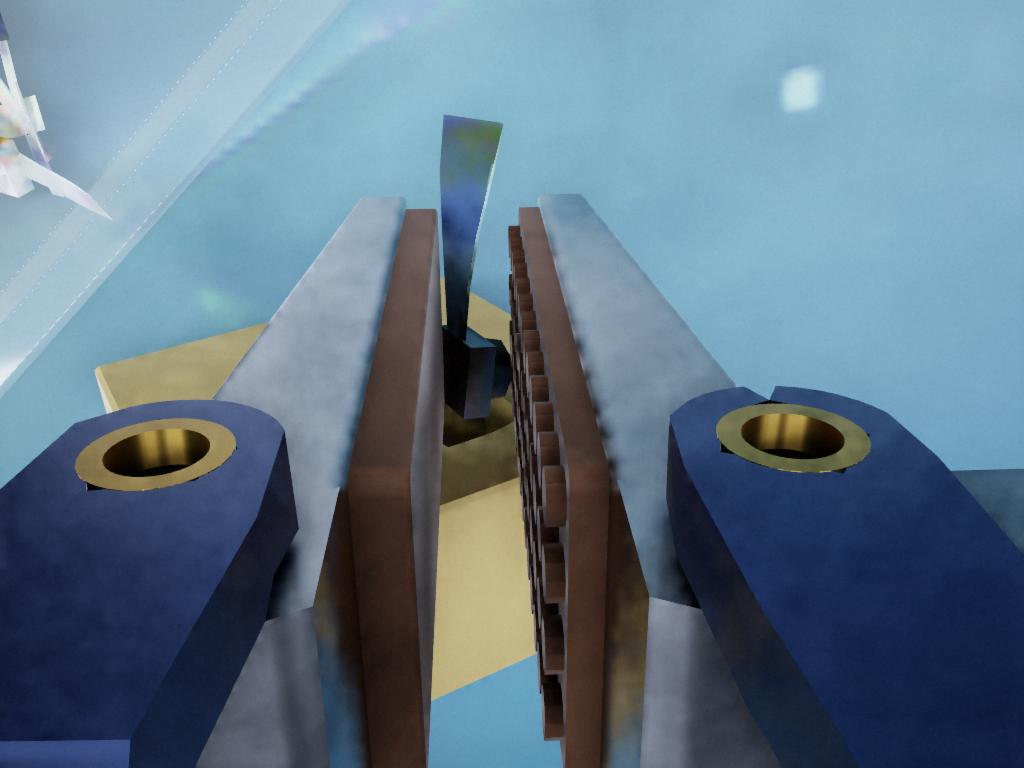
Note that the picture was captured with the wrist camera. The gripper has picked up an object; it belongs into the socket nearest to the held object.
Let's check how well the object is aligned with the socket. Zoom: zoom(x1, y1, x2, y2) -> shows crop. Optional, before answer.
zoom(250, 0, 770, 520)
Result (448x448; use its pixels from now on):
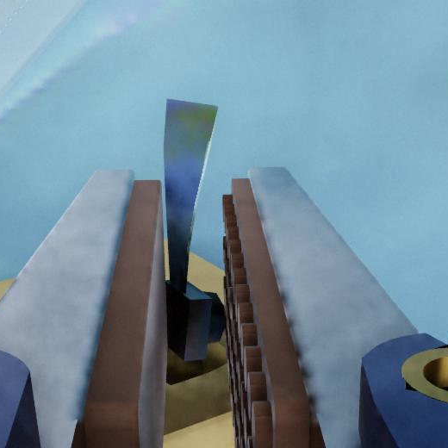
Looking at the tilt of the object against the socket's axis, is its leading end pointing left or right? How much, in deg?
left, 11°
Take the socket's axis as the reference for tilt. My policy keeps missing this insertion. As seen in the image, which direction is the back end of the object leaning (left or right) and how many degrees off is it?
Right, 11 degrees
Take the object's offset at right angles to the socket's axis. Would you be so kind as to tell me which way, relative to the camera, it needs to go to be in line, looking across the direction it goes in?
Away from the camera
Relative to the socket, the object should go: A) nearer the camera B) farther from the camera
B
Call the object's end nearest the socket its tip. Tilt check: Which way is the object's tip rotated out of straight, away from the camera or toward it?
The tip is rotated 3° toward the camera.
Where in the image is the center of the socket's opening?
[178, 355]
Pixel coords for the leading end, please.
[191, 348]
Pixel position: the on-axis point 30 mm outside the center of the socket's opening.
[149, 122]
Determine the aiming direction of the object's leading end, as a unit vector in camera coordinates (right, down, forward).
[-0.09, 0.93, 0.36]
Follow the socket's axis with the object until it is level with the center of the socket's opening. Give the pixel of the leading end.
[194, 381]
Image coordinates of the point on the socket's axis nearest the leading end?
[174, 324]
